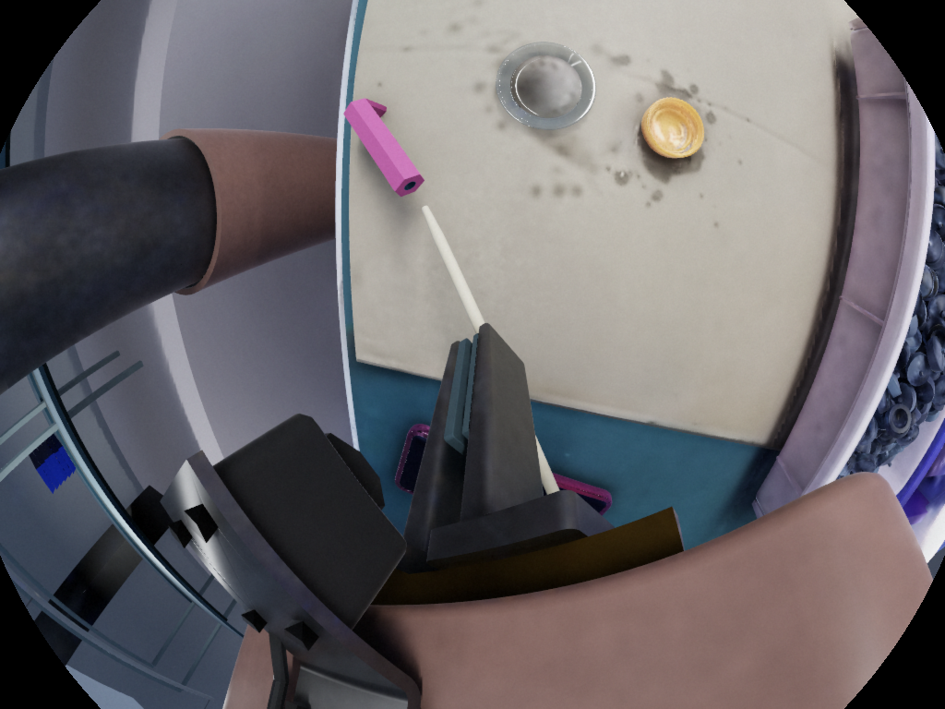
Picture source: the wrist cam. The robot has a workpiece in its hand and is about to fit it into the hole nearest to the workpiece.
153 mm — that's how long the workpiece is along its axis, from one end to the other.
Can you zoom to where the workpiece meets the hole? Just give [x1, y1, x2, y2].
[360, 170, 460, 270]
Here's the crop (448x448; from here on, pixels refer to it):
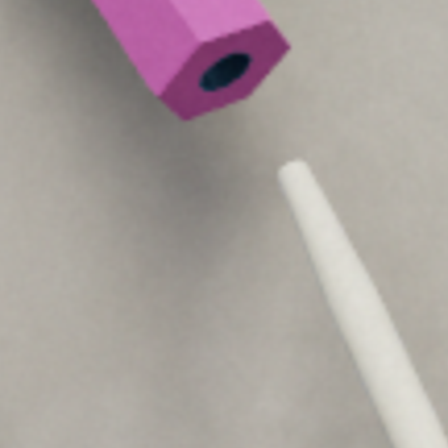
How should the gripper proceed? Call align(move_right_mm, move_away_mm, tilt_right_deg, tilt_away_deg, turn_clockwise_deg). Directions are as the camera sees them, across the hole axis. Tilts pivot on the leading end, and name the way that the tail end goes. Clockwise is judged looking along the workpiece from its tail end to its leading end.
align(0.0, 1.7, 6, 16, 0)
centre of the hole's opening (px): (225, 71)
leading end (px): (291, 169)
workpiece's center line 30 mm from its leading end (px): (399, 401)
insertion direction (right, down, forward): [-0.53, -0.85, 0.00]
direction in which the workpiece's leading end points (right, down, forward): [-0.38, -0.89, 0.26]
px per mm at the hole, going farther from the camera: 4.5
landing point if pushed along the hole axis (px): (221, 65)
